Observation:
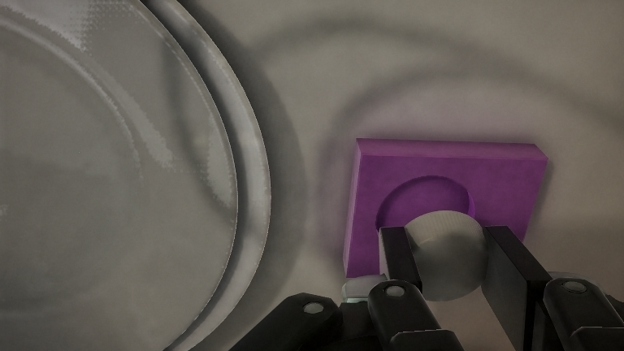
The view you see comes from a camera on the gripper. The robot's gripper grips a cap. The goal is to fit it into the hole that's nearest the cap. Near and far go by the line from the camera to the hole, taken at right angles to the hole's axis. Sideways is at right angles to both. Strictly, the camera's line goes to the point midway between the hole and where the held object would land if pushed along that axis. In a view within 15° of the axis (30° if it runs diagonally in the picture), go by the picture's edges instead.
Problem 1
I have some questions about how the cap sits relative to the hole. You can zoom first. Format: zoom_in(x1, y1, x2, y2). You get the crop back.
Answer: zoom_in(320, 140, 530, 350)
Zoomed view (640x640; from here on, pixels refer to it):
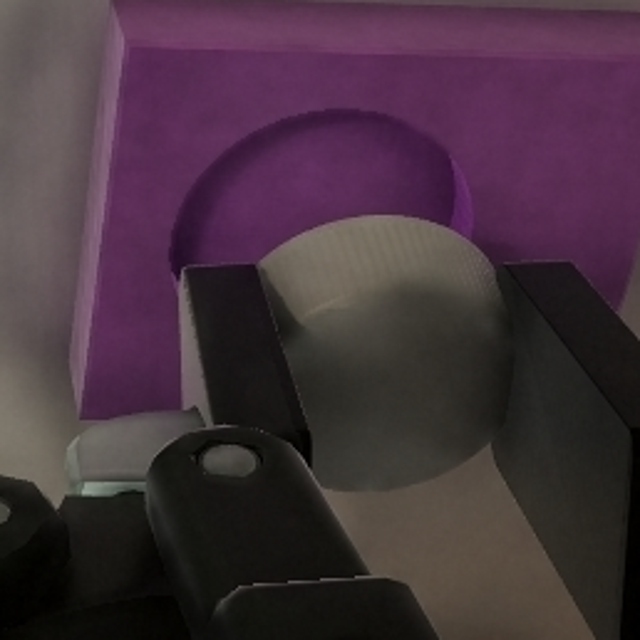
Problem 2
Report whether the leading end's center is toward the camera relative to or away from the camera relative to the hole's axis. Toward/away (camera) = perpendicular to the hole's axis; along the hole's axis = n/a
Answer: toward
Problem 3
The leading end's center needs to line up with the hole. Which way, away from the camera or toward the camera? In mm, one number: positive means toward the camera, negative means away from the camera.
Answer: -2.0
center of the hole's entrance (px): (321, 242)
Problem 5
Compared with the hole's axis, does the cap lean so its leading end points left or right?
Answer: right
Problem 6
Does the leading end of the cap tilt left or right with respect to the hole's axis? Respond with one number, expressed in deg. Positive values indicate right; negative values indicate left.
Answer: 2.7
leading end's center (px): (360, 328)
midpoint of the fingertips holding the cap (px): (368, 355)
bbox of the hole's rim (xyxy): [170, 109, 472, 365]
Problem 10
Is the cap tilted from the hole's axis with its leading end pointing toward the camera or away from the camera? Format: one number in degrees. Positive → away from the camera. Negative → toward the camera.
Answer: -2.6
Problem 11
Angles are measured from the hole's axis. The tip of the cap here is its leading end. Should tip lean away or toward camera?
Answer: away
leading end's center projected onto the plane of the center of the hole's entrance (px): (316, 229)
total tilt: 3.8 degrees
